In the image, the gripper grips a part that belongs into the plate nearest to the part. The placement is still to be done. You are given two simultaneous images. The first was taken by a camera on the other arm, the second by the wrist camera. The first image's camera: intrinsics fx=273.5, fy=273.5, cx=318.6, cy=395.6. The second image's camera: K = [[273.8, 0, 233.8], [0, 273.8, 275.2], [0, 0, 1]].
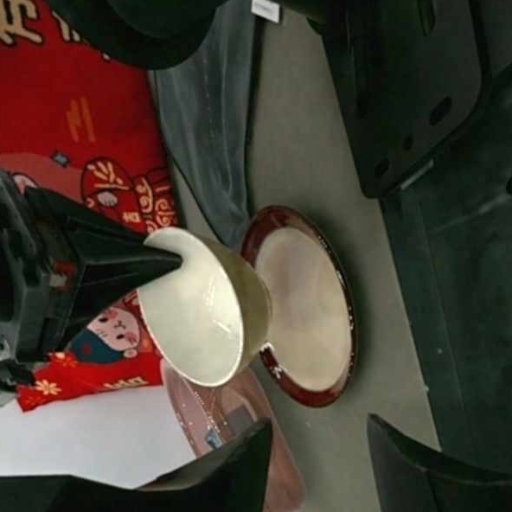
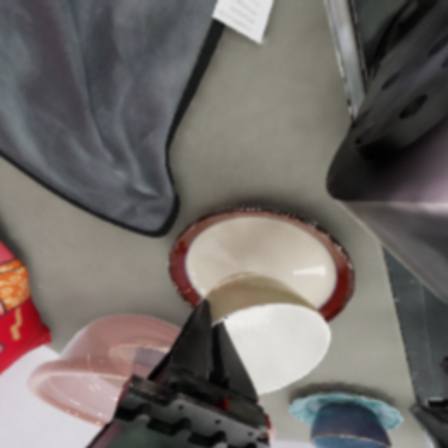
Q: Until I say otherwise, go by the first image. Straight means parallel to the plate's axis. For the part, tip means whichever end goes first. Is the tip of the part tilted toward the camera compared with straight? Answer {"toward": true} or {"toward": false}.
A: {"toward": false}
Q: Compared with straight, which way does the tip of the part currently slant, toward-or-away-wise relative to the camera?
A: Away from the camera
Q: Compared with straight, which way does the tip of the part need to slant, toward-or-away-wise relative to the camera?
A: Toward the camera
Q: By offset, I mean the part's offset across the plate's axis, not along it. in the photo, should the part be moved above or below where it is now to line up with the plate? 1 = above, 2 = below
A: 2
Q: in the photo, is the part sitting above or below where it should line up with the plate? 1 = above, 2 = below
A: 1
